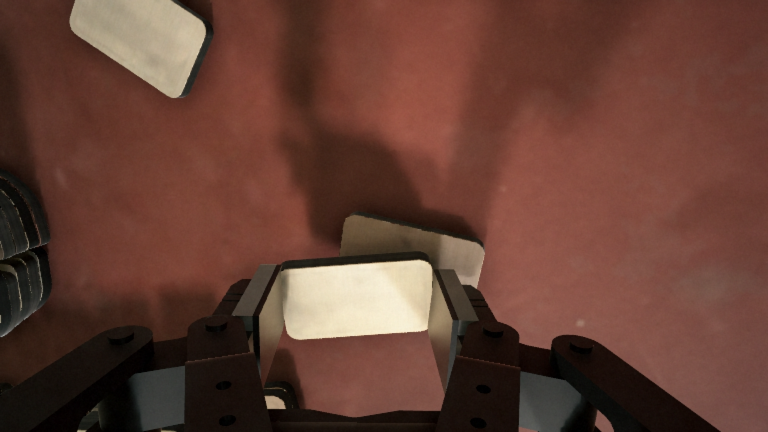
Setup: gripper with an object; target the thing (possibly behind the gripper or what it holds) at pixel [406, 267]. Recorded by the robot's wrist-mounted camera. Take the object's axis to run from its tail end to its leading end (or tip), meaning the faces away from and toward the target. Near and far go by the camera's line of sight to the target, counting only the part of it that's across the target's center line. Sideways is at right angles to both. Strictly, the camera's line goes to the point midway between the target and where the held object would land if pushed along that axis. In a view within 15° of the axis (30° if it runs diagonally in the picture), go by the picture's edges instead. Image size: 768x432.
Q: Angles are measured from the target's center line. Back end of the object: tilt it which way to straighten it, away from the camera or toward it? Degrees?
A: Toward the camera, 6°

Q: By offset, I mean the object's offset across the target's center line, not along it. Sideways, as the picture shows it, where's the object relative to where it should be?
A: Too far left

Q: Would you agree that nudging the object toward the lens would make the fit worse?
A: No

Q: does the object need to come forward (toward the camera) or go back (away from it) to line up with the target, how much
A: forward, 11 mm

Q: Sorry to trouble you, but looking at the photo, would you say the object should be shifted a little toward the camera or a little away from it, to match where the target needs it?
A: toward

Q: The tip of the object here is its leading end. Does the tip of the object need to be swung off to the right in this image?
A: Yes.

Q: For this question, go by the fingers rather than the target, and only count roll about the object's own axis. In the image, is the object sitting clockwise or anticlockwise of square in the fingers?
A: anticlockwise

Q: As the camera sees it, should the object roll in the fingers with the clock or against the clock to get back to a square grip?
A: with the clock

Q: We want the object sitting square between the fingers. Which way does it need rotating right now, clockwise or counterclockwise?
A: It needs rotating clockwise, by 7°.

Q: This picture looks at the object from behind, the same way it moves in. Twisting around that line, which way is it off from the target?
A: Counterclockwise.
